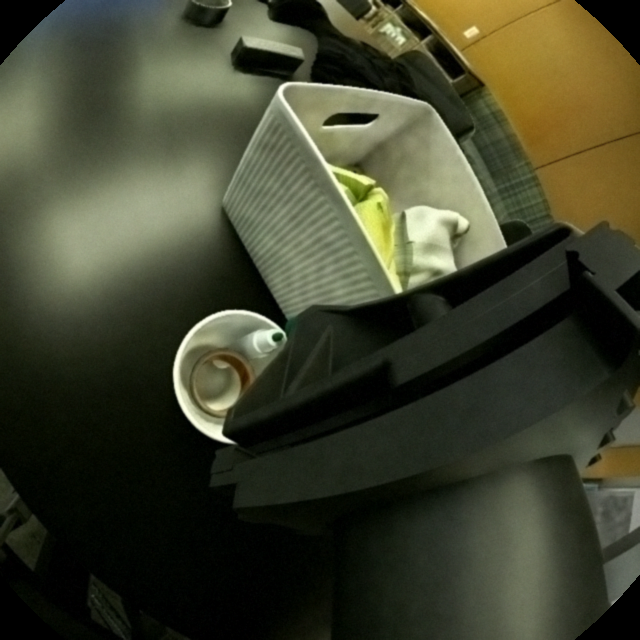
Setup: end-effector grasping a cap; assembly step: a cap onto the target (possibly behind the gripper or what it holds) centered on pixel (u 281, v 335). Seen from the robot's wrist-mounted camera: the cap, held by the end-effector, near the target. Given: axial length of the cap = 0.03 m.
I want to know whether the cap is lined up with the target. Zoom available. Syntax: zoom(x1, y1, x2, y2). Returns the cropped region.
zoom(240, 260, 340, 360)
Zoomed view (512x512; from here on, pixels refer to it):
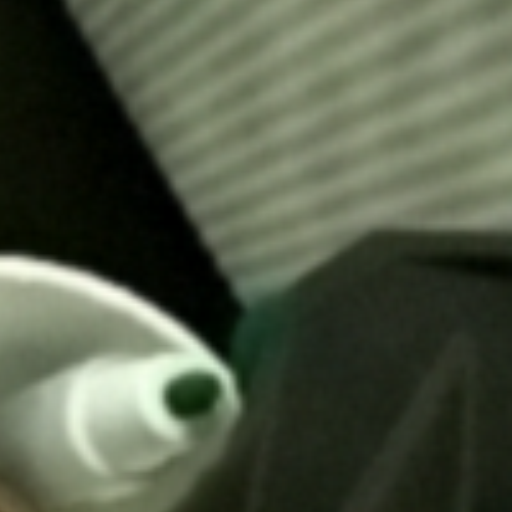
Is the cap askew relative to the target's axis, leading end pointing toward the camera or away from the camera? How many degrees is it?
toward, 9°
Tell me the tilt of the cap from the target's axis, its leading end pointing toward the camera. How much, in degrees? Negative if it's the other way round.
9
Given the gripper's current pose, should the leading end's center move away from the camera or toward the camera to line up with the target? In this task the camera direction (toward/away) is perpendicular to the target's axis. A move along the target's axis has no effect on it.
toward
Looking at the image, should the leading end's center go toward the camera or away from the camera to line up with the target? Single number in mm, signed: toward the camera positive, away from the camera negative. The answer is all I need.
4.4
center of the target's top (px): [211, 387]
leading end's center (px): [289, 368]
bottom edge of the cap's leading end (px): [307, 445]
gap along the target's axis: 10.6 mm
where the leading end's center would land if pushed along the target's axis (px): [243, 378]
